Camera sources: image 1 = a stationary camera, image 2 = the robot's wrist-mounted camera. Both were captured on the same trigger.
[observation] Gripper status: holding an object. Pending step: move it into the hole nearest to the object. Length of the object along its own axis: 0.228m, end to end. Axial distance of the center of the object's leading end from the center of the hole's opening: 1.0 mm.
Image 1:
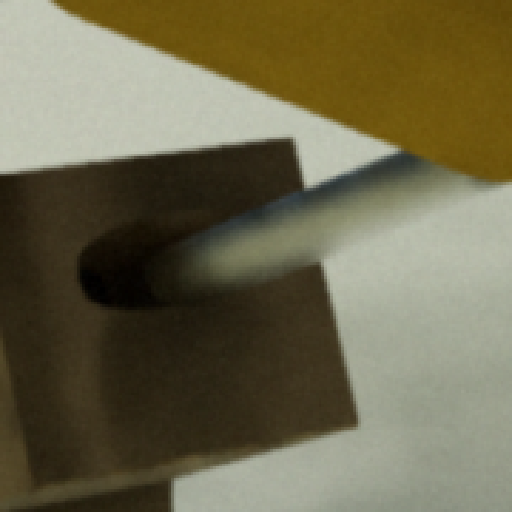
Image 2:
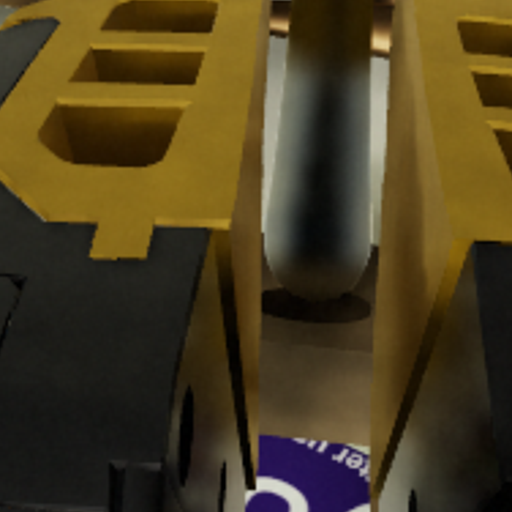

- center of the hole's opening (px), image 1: [172, 259]
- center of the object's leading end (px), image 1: [185, 278]
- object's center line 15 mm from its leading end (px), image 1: [295, 232]
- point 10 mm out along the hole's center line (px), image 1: [246, 232]
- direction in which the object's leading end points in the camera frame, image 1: [-0.61, 0.27, 0.74]
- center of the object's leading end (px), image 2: [314, 293]
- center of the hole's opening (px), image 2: [313, 305]
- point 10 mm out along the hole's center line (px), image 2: [315, 263]
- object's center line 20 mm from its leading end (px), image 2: [320, 207]
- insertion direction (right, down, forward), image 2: [-0.12, 0.73, 0.67]
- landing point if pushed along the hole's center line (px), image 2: [314, 297]
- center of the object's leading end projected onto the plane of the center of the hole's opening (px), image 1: [178, 280]

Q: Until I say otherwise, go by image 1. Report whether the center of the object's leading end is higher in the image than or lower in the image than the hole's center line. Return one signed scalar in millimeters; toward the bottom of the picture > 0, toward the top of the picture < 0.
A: 1.8

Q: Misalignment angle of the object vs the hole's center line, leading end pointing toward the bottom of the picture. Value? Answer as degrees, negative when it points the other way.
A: 2

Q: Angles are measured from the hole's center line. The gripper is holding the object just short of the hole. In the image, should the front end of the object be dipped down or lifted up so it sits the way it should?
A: up

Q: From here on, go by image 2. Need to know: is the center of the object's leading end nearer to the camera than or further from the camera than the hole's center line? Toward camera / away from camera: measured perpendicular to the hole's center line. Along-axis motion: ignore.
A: further
